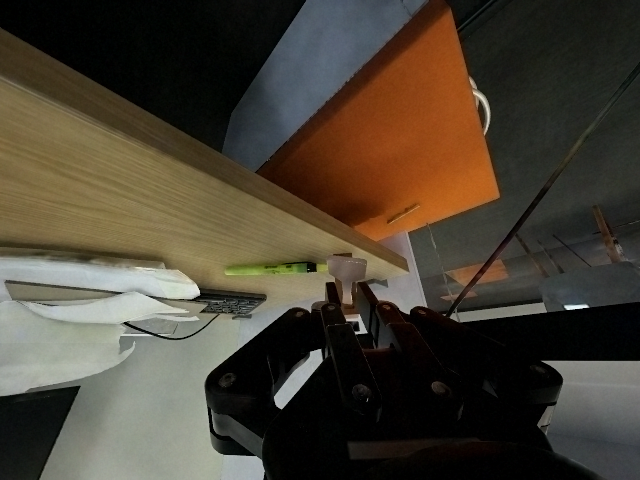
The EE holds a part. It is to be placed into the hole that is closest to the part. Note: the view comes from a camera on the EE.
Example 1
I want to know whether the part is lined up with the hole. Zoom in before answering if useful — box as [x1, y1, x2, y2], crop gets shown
[290, 250, 390, 350]
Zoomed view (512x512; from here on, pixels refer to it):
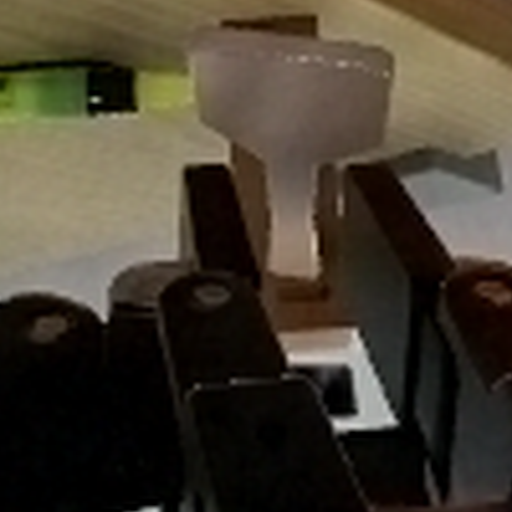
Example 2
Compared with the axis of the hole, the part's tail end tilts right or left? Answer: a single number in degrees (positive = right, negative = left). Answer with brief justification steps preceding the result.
Leading end at (293, 270)
50 mm back along its center line: (292, 227)
If it were straight, that would be at (289, 220)
The difference has a component of 2.1 px right
At about 5.39 px/mm, that's 2.1 / 5.39 = 0.4 mm
Its tail end leans asin(0.4 / 50) = 0° that way
So: 0
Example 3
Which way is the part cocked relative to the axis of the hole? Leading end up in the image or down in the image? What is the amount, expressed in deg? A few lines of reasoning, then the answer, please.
Leading end at (293, 270)
50 mm back along its center line: (292, 227)
If it were straight, that would be at (289, 220)
The difference has a component of 6.6 px down in the image
At about 5.4 px/mm, that's 6.6 / 5.4 = 1.2 mm
Its tail end leans asin(1.2 / 50) = 1° that way, so its leading end points up in the image
So: 1° up
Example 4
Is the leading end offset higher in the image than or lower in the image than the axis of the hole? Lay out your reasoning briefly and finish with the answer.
Leading end at (293, 270), hole at (302, 293)
Gap along the axis ≈ 8.0 mm
Pushed straight in, it lands at (293, 276)
Its miss has a component of 17.7 px up in the image
Scale that way ≈ 4.42 px/mm
Offset = 17.7 / 4.42 = 4.0 mm
So: Higher
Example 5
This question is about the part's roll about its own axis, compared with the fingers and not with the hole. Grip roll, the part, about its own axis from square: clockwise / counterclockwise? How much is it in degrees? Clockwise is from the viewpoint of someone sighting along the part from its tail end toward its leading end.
11° clockwise
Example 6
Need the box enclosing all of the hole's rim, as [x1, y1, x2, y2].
[276, 284, 329, 303]
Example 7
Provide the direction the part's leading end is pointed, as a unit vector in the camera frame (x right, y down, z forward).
[0.12, 0.43, 0.89]
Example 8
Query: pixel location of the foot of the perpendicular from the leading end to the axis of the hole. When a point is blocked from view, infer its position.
(302, 287)
